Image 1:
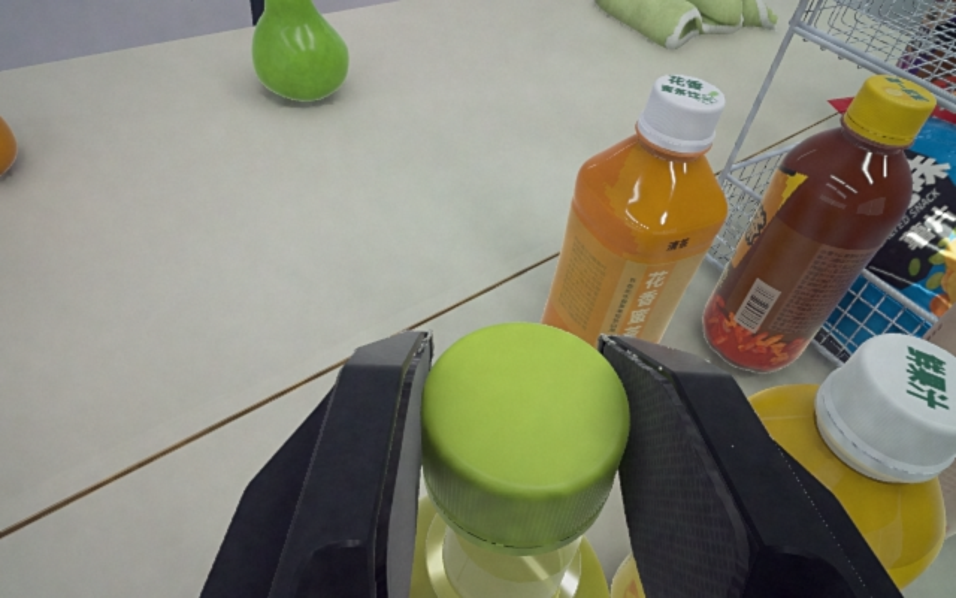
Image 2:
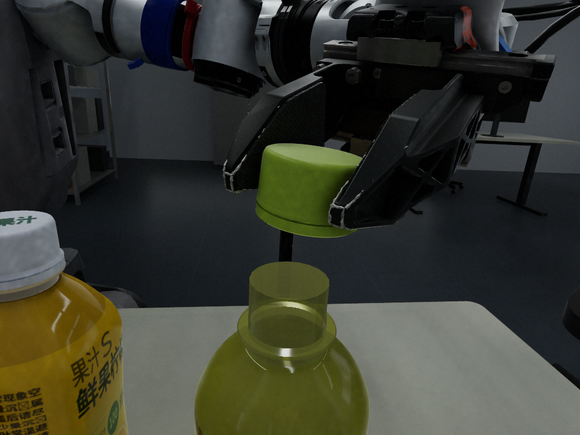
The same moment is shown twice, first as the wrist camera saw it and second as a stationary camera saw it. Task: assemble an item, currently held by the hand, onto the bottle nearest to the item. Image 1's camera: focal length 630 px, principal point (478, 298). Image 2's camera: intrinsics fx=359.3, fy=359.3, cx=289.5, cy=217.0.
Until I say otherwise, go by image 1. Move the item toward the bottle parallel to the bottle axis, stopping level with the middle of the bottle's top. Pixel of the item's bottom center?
(498, 521)
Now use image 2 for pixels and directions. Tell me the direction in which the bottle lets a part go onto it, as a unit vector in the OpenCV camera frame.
[-0.06, 0.95, 0.32]
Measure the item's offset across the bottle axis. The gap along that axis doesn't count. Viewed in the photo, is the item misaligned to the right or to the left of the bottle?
Right
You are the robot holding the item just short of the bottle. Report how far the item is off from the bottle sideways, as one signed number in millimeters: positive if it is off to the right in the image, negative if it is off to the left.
+4 mm
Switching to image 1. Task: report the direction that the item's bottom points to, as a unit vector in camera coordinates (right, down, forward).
[-0.03, 0.69, 0.72]
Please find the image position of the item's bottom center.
(516, 463)
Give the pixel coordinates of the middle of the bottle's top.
(517, 514)
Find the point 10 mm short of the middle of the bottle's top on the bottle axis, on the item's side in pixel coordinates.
(526, 487)
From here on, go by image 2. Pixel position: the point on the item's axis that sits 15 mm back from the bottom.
(315, 165)
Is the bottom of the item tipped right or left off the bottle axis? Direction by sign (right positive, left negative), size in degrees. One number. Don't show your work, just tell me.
-5
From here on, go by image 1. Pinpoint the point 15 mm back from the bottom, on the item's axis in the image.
(524, 409)
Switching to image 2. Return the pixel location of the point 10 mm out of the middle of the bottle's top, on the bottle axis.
(291, 248)
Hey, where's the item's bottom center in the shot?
(306, 217)
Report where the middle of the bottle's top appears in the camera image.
(289, 278)
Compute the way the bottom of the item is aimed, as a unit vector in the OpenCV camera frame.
[-0.14, 0.93, 0.34]
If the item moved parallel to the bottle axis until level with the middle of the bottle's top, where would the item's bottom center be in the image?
(302, 280)
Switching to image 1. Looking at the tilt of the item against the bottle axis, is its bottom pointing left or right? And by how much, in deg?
right, 4°
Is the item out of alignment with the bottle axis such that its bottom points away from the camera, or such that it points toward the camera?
away
